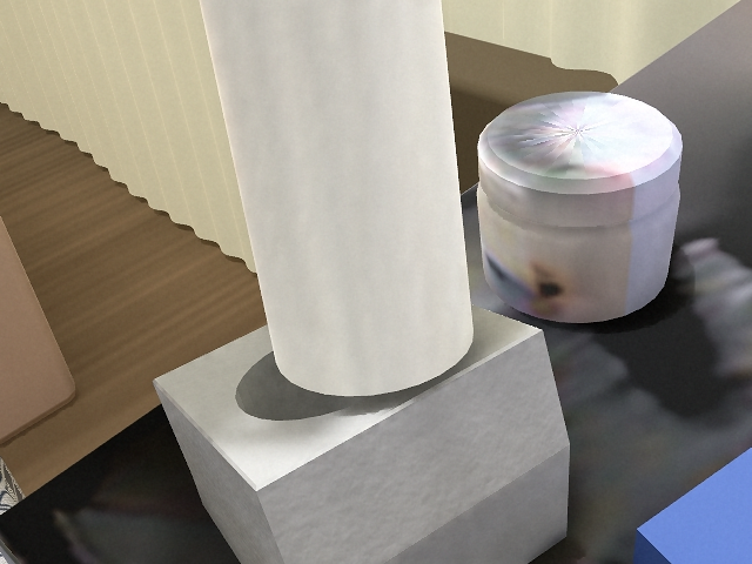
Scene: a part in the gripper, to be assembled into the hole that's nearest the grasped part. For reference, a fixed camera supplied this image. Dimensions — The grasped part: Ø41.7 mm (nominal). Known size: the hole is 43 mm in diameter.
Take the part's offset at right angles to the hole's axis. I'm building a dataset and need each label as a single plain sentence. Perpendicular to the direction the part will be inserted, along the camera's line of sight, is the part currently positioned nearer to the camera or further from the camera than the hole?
It is positioned nearer to the camera.

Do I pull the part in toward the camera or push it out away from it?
Push it out away from the camera, 6.7 mm.

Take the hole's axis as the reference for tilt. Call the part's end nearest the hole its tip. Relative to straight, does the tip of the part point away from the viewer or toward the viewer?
away

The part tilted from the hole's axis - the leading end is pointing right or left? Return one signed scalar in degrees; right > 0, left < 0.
-8

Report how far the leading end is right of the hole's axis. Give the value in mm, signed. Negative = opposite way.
10.7
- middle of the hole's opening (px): (329, 365)
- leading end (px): (373, 340)
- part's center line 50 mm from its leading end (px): (338, 108)
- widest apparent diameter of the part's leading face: 198 px
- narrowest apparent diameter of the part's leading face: 97 px
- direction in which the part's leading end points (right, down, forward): [0.13, 0.89, 0.43]
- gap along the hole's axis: 5.2 mm
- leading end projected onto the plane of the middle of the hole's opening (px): (380, 362)
